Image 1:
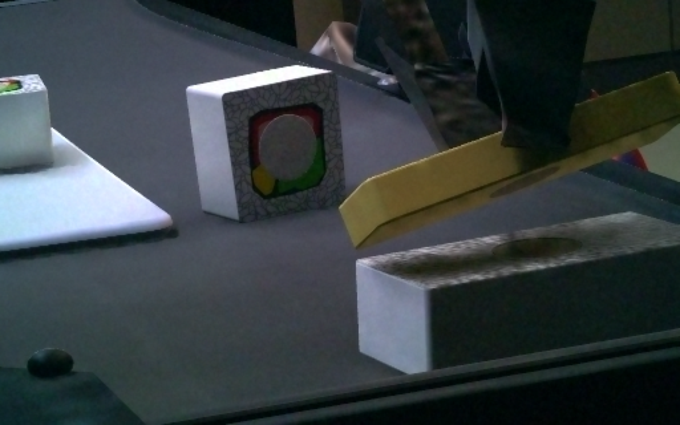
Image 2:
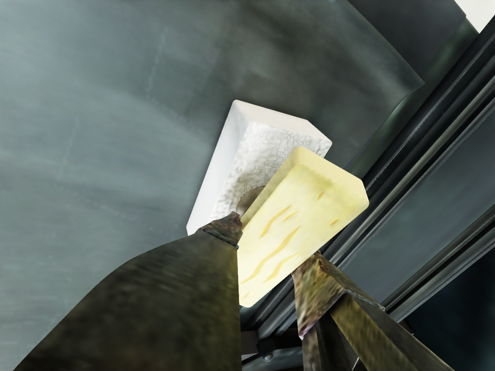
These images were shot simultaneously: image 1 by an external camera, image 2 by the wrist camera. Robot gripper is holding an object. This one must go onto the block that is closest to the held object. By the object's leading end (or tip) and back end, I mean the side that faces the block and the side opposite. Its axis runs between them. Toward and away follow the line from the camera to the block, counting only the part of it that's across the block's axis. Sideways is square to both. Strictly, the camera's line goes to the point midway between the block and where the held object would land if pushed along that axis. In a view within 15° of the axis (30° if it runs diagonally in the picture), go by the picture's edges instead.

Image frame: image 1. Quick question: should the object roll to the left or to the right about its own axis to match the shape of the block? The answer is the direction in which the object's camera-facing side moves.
right
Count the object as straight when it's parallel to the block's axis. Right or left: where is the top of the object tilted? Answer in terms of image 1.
left
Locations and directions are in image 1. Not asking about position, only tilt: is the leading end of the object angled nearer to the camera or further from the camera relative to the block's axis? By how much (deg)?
nearer, 18°
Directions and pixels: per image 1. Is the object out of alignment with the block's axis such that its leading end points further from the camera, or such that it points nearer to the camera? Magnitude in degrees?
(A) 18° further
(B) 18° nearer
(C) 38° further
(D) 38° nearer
B
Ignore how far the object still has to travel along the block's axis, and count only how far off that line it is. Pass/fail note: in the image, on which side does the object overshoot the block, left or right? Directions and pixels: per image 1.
Left
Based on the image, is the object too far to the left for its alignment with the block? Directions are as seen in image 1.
Yes
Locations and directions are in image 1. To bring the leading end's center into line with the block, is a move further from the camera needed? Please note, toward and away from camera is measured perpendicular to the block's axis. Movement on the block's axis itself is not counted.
yes
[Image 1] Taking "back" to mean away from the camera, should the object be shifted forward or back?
back
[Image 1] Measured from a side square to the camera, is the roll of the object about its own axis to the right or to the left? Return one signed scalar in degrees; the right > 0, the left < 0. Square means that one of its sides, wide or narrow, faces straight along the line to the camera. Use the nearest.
21
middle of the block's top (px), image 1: (535, 247)
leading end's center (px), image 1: (524, 182)
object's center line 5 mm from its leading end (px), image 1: (515, 161)
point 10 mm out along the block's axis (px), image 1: (532, 202)
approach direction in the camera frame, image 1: [0.08, 0.98, 0.20]
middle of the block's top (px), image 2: (258, 205)
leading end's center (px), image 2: (269, 232)
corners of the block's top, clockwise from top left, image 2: (251, 117), (334, 141), (262, 260), (191, 259)
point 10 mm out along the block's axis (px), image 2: (266, 221)
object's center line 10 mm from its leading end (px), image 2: (267, 253)
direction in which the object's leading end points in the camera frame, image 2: [0.15, -0.60, 0.79]
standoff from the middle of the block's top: 14.7 mm
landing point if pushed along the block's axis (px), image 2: (257, 207)
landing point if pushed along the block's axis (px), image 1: (529, 248)
